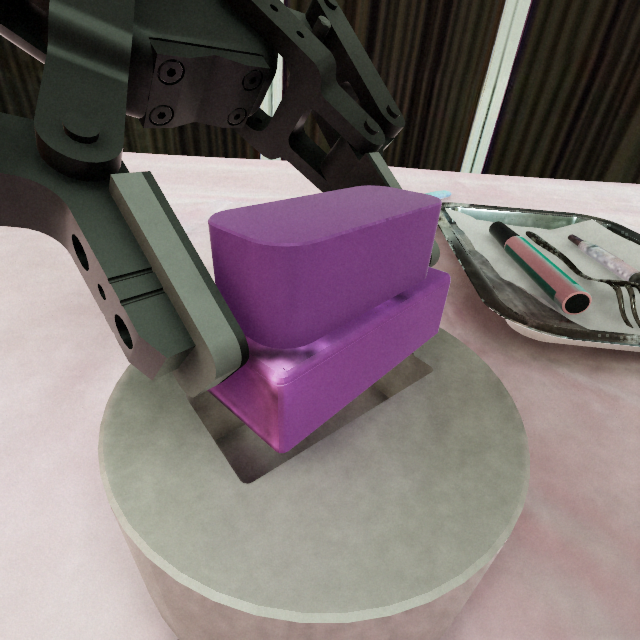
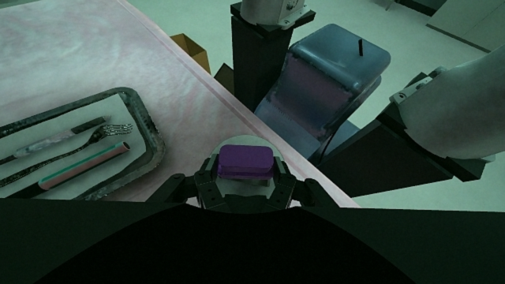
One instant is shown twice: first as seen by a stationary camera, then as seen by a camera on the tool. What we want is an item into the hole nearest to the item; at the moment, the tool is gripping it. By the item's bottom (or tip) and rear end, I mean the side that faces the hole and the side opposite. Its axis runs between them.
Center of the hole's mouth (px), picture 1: (318, 380)
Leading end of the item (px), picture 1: (330, 352)
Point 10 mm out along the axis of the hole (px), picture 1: (321, 352)
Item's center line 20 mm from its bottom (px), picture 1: (335, 284)
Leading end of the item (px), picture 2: (245, 166)
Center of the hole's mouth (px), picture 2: (246, 170)
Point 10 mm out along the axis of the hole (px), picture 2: (247, 168)
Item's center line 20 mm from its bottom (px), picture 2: (246, 161)
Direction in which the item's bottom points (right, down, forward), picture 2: [-0.07, 0.43, 0.90]
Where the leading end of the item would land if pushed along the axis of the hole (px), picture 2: (245, 168)
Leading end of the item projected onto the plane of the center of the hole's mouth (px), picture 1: (328, 380)
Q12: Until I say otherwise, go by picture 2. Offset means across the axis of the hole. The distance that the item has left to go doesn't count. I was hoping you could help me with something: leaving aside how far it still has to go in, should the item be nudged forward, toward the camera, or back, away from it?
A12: forward
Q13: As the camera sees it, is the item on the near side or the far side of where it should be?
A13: the far side
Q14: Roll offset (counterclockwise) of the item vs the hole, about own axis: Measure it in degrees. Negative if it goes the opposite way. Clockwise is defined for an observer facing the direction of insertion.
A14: 8
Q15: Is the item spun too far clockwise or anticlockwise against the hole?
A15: anticlockwise
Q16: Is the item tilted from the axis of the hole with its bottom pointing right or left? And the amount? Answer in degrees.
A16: 0°
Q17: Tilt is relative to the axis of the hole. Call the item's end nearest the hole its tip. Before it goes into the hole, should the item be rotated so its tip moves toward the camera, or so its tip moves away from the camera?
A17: It should be rotated so its tip moves toward the camera.
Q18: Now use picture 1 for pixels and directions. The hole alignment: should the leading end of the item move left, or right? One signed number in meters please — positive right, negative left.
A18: -0.003
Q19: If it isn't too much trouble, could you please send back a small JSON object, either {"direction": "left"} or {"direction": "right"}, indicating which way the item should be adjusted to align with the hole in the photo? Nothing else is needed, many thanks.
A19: {"direction": "left"}
